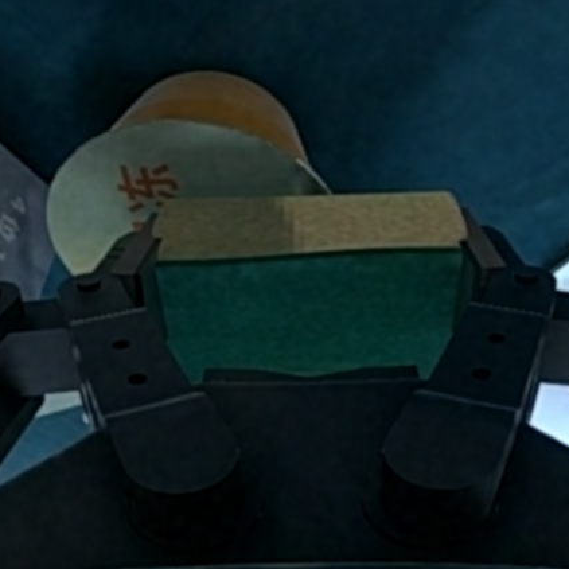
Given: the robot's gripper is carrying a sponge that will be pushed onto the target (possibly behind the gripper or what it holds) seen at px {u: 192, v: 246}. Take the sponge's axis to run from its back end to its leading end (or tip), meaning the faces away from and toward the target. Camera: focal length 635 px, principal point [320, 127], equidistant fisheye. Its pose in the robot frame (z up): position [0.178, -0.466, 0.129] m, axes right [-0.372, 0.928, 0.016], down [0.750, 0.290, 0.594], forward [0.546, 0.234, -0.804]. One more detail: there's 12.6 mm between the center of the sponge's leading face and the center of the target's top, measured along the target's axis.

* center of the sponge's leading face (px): [317, 355]
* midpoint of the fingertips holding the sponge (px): [309, 249]
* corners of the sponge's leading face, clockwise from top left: [164, 196], [454, 183], [424, 456], [222, 466]
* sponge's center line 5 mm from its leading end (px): [318, 367]
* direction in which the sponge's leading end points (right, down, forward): [-0.03, -0.42, 0.91]
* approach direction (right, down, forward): [-0.02, -0.59, 0.80]
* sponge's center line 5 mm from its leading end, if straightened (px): [318, 369]
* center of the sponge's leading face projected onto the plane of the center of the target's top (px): [317, 321]
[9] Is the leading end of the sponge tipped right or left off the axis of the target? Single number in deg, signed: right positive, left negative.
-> 0
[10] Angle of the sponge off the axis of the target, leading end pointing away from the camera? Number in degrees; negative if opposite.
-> 12
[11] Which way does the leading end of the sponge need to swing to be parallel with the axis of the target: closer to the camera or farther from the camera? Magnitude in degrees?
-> 12° closer
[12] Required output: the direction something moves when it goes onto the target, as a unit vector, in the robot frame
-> [0.00, 0.00, -1.00]
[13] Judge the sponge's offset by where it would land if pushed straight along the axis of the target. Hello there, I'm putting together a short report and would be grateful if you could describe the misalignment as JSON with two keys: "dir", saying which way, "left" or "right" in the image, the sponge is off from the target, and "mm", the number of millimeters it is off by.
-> {"dir": "right", "mm": 36.8}
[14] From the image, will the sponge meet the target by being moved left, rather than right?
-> Yes
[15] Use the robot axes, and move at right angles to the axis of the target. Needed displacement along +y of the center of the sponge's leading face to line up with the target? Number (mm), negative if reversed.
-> -43.5
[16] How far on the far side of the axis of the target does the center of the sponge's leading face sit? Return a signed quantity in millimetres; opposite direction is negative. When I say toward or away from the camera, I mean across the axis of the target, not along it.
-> 30.0
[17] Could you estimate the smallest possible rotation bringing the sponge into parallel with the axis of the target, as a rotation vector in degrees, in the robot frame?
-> [-3, 11, 0]
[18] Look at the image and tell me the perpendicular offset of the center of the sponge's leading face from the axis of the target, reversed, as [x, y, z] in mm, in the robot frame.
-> [-19.0, -43.5, 0.0]
